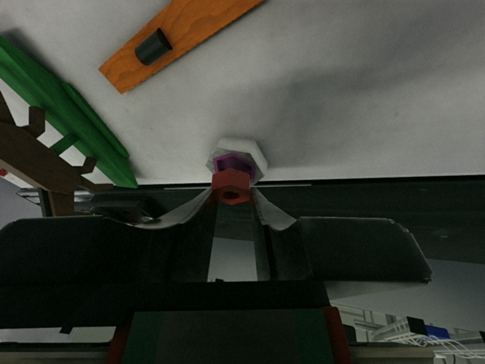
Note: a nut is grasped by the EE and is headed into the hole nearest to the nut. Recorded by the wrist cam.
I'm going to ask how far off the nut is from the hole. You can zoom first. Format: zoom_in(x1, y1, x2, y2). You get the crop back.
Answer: zoom_in(170, 130, 270, 230)
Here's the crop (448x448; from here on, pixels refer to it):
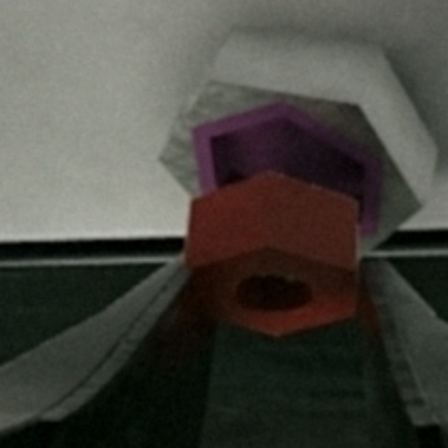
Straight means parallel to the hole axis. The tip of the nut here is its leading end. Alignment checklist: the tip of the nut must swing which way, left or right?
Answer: right
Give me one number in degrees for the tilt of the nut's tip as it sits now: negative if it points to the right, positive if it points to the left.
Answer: +15°
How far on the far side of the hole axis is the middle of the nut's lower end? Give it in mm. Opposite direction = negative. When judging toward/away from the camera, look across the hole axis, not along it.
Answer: -0.7
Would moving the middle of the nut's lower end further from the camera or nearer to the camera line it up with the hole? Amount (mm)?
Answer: further, 0.7 mm
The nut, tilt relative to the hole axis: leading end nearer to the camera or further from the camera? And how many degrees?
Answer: nearer, 4°
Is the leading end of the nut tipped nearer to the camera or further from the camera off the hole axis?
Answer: nearer
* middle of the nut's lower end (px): x=275, y=224
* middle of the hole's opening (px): x=287, y=182
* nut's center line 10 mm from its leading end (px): x=273, y=274
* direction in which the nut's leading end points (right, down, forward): [0.00, -0.85, 0.52]
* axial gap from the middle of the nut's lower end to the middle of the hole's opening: 10.6 mm
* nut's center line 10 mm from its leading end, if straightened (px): x=259, y=269
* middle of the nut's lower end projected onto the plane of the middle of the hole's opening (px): x=290, y=181
